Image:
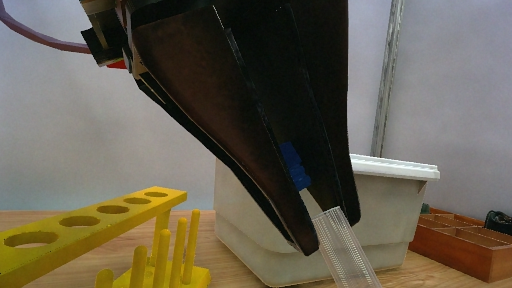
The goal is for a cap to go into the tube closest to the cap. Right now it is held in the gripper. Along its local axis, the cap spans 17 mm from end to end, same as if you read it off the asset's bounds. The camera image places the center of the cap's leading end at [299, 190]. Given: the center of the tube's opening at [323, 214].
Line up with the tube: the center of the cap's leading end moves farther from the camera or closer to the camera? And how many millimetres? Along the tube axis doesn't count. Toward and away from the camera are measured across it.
Unclear from this view: probably between 12.0 mm closer and 4.0 mm farther. A closer look or another angle would help.
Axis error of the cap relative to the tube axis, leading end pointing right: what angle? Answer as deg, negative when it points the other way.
6
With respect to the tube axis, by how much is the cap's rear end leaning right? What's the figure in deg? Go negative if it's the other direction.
-6
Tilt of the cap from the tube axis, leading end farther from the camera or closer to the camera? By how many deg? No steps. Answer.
12° farther
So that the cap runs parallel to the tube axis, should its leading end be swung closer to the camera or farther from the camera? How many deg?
12° closer
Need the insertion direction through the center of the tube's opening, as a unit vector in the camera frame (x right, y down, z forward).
[0.37, 0.84, -0.39]
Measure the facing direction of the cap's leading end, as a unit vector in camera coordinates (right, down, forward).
[0.51, 0.84, -0.19]
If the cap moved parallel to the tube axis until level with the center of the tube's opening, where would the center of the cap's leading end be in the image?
[313, 219]
